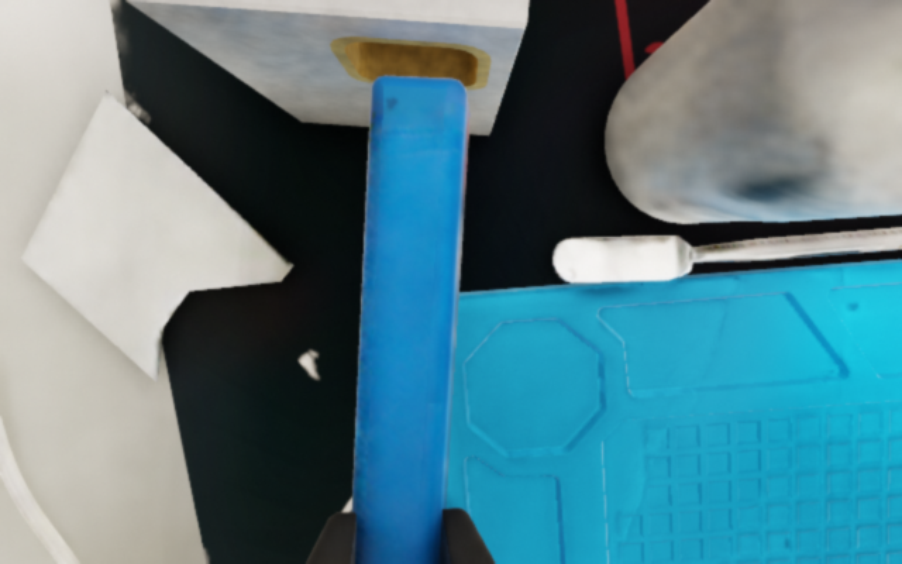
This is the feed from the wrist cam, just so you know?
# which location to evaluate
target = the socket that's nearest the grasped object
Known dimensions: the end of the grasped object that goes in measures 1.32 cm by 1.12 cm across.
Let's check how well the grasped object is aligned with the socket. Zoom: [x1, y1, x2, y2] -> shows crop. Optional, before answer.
[250, 0, 720, 470]
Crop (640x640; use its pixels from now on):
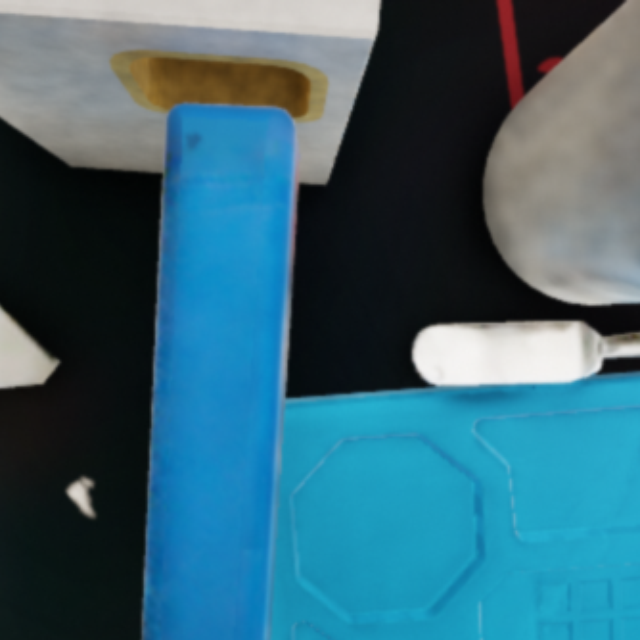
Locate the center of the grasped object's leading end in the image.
[235, 118]
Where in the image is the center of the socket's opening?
[223, 90]
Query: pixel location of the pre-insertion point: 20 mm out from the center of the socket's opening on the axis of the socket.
[212, 273]
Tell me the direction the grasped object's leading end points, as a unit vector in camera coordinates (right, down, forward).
[0.05, -1.00, 0.05]
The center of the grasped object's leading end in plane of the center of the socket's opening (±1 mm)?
No
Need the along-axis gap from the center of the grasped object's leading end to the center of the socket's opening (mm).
4 mm
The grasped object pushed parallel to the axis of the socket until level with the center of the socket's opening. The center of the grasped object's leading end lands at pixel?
[238, 75]
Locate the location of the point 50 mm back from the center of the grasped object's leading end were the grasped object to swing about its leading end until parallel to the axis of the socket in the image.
[205, 580]
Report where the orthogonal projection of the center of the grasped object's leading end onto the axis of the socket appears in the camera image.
[221, 130]
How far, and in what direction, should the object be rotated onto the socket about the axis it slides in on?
6 degrees clockwise
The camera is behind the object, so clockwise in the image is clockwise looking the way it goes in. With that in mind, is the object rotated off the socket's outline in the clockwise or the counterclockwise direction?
It's rotated off in the counterclockwise direction.
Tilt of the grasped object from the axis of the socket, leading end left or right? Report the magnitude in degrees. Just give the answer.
0°
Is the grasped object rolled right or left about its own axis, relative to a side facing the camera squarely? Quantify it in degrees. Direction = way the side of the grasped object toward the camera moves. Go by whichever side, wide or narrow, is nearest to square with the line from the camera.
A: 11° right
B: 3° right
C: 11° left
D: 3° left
C
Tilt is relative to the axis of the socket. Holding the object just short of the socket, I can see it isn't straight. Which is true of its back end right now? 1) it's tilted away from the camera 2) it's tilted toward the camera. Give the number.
2
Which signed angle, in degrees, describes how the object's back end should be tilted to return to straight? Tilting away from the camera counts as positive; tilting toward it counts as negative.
+9°
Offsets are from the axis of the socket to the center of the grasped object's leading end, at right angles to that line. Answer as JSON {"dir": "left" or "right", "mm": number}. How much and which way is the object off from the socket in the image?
{"dir": "right", "mm": 1}
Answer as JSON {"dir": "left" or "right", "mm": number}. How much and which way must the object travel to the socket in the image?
{"dir": "left", "mm": 1}
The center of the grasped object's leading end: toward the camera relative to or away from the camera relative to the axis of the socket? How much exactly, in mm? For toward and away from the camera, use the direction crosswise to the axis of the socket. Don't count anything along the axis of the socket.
Toward, 5 mm
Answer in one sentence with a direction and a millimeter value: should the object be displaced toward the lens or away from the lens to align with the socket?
It should be displaced 5 mm away from the lens.
